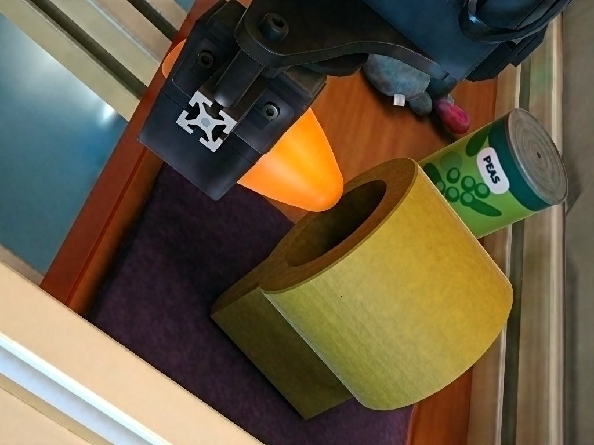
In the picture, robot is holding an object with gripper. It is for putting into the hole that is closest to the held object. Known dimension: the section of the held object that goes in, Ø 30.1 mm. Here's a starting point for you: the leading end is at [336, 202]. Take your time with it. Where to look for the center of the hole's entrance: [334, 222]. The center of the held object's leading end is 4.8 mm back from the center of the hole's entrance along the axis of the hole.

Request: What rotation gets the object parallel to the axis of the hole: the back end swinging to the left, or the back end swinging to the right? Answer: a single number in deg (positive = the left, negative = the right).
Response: -8
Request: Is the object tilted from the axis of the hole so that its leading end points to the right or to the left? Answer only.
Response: Right
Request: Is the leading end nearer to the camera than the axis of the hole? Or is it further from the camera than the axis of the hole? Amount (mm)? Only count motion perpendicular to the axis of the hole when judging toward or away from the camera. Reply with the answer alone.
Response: 2.5 mm nearer
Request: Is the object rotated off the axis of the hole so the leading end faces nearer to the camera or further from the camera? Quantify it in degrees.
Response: 1 deg nearer
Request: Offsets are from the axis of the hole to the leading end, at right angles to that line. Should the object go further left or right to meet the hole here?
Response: left
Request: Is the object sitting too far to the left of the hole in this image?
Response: No
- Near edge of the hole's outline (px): [346, 237]
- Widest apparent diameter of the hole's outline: 129 px
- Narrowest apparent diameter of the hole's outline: 36 px
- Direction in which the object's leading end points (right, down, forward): [0.73, 0.65, 0.22]
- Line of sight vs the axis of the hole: 74 deg
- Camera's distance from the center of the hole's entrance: 23.3 cm
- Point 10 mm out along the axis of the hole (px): [312, 195]
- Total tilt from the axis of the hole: 8 deg
